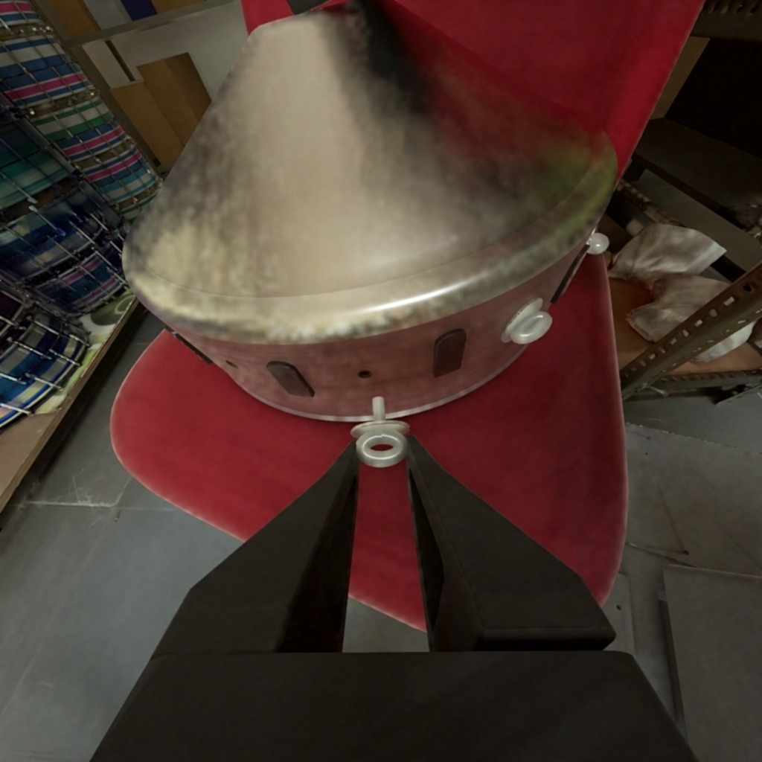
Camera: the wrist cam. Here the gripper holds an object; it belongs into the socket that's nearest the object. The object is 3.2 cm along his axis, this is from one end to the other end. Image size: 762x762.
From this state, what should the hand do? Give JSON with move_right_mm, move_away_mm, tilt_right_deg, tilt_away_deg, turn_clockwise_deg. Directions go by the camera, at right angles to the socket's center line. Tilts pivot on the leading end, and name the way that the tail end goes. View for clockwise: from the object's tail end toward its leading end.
{"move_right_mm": -6.0, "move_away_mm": -0.1, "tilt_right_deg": -1, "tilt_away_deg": -5, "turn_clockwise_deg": 0}
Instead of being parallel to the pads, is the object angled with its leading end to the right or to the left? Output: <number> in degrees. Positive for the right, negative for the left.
-3.7
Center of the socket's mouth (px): (364, 374)
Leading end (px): (378, 399)
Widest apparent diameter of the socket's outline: 12 px
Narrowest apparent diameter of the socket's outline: 7 px
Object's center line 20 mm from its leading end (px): (381, 439)
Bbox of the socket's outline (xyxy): [358, 371, 370, 378]
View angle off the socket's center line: 56.5°
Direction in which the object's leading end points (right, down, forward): [-0.08, -0.89, 0.45]
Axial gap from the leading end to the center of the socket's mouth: 15 mm
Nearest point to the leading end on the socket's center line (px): (365, 399)
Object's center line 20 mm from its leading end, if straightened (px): (380, 438)
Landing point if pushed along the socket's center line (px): (376, 374)
